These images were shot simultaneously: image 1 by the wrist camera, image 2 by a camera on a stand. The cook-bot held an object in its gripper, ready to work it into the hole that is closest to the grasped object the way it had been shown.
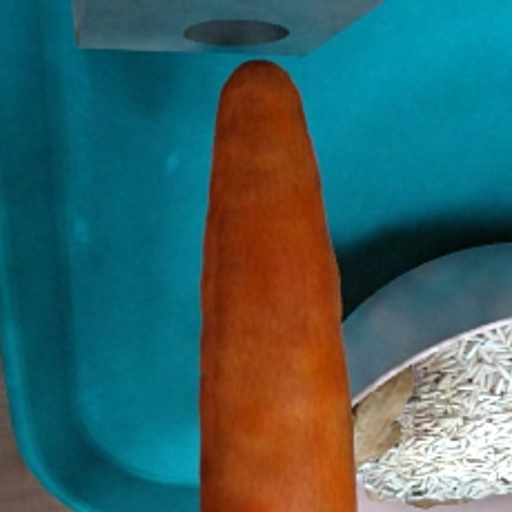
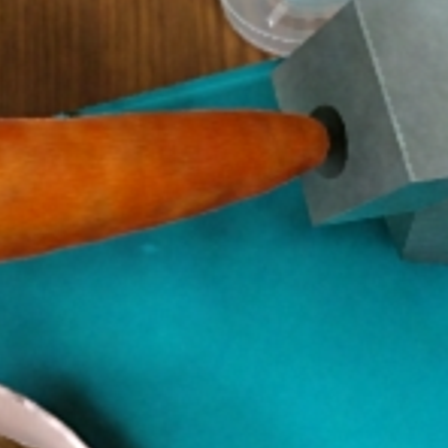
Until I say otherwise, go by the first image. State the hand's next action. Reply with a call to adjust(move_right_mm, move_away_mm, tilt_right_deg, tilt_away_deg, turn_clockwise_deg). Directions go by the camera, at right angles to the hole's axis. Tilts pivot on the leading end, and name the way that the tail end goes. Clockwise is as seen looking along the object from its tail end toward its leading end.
adjust(-2.7, 4.8, 0, 0, 0)
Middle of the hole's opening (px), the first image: (236, 33)
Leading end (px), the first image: (258, 57)
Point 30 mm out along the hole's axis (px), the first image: (246, 272)
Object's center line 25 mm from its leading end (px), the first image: (265, 264)
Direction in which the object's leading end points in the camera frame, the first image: [-0.03, -0.96, -0.27]
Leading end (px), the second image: (325, 141)
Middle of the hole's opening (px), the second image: (325, 142)
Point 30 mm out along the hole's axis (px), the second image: (174, 161)
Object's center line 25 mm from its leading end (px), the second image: (194, 156)
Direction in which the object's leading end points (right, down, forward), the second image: [0.96, -0.13, 0.23]
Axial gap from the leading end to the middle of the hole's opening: 3.8 mm
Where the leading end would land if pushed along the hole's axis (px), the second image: (344, 138)
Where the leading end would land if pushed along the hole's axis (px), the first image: (257, 22)
